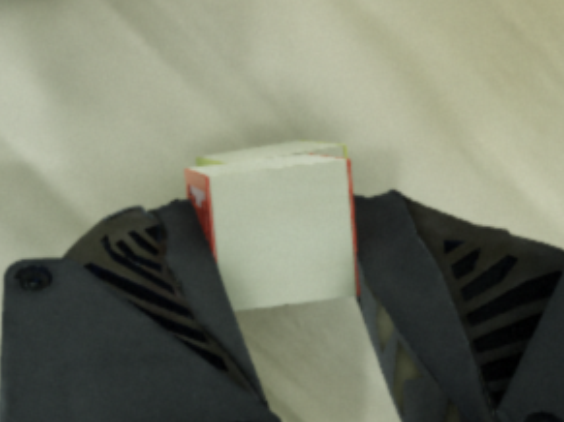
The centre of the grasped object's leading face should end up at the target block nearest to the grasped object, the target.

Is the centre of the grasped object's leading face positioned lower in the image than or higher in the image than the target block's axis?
lower
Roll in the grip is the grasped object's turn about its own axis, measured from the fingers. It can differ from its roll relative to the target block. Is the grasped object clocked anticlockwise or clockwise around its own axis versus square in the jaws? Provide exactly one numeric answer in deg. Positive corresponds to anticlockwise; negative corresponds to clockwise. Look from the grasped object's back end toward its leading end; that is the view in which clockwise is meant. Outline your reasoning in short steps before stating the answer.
Across its leading end, its midline runs from (246, 160) to (257, 280)
Square in the fingers, that would run from (252, 160) to (252, 280)
So it's rolled about 6° anticlockwise
Answer: +6
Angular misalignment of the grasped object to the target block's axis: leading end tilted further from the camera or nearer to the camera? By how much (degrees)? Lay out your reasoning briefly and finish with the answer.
If it were straight, the grasped object would be seen about 20° from end-on
It's seen about 14° from end-on
Its back end leans 20 - 14 = 6° nearer to the camera, so its leading end points further from the camera
Answer: further, 6°
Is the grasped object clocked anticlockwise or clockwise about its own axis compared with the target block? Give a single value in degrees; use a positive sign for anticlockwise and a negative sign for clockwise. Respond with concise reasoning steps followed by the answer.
Across its leading end, its midline runs from (246, 160) to (257, 280)
Matched to the target block, that would run from (244, 161) to (259, 280)
So it's rolled about 2° clockwise
Answer: -2
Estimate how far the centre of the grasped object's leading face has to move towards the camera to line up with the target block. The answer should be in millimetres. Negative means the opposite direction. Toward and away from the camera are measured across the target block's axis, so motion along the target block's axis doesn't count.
-10.4
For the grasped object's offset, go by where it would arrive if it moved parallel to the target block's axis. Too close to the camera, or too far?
Too close.
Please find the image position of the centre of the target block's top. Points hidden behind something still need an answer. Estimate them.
(294, 212)
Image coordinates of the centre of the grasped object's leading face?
(252, 221)
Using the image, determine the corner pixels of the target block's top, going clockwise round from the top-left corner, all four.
(227, 163), (346, 143), (358, 260), (241, 281)
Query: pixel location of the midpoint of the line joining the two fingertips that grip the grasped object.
(265, 191)
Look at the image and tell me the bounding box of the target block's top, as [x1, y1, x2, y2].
[227, 143, 358, 281]
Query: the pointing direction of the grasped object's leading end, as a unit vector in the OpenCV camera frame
[-0.05, -0.14, 0.99]
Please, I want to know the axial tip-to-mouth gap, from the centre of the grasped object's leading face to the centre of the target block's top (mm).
2.8 mm
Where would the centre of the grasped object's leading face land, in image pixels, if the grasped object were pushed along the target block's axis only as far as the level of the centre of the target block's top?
(248, 219)
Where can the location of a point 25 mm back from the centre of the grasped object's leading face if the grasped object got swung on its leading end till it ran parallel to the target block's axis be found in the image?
(291, 235)
